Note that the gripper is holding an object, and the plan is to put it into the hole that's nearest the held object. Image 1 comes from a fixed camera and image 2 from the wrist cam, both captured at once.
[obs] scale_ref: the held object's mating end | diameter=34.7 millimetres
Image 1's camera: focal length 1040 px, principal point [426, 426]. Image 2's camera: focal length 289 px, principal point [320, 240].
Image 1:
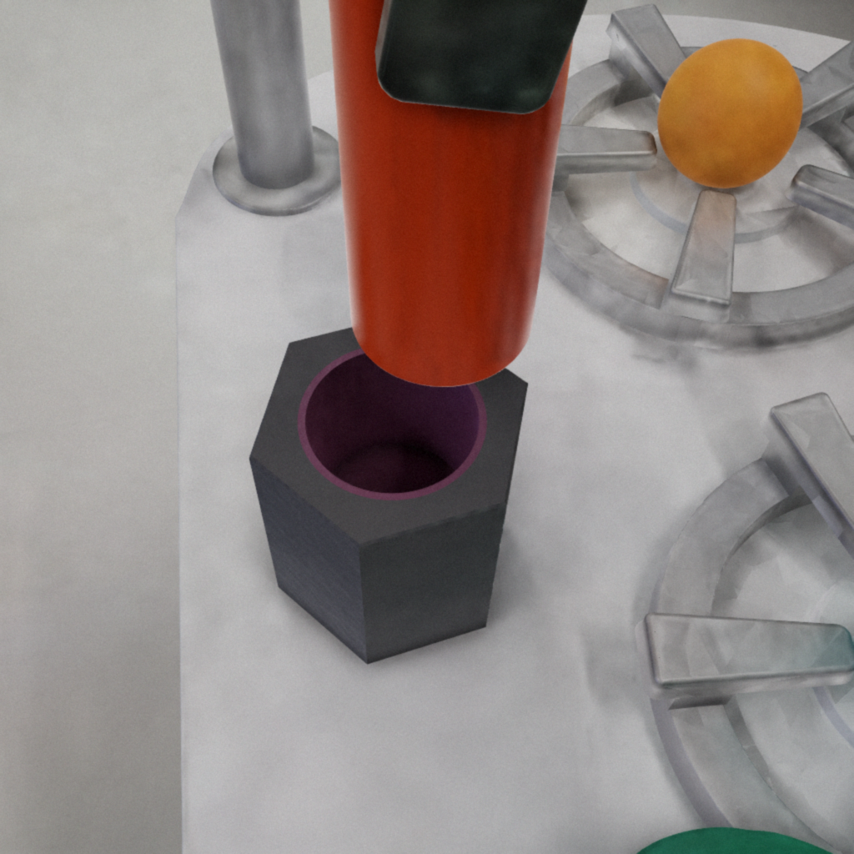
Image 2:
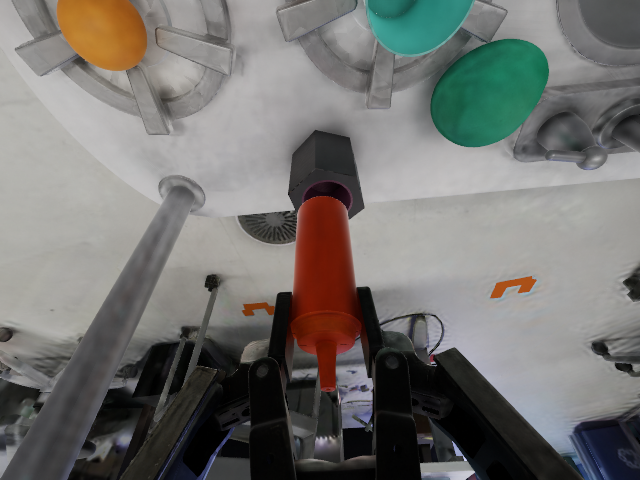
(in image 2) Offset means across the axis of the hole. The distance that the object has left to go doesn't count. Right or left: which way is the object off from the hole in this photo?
It's off to the left.
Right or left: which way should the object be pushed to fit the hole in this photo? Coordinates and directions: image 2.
It should be pushed to the right.
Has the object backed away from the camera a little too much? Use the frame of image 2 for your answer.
No
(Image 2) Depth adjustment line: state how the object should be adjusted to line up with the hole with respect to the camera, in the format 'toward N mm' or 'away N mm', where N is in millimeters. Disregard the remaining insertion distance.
away 9.9 mm
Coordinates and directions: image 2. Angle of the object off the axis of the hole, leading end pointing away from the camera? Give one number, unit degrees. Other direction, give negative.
-0.5
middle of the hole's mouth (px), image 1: [392, 418]
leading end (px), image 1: [441, 316]
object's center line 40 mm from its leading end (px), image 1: [447, 154]
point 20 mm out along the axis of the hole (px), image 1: [391, 360]
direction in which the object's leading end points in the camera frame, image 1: [-0.01, 0.56, 0.83]
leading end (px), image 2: [322, 215]
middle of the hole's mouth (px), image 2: [327, 201]
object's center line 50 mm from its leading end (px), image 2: [324, 273]
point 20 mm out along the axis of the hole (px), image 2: [328, 218]
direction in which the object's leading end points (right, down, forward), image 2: [-0.01, -0.71, 0.70]
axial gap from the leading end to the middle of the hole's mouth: 28.3 mm
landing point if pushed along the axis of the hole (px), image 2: [322, 191]
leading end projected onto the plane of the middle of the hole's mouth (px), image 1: [437, 401]
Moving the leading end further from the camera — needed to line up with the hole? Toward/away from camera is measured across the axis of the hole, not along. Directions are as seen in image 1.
no
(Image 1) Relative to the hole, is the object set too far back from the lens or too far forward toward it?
Too far back from the lens, 4.6 mm.
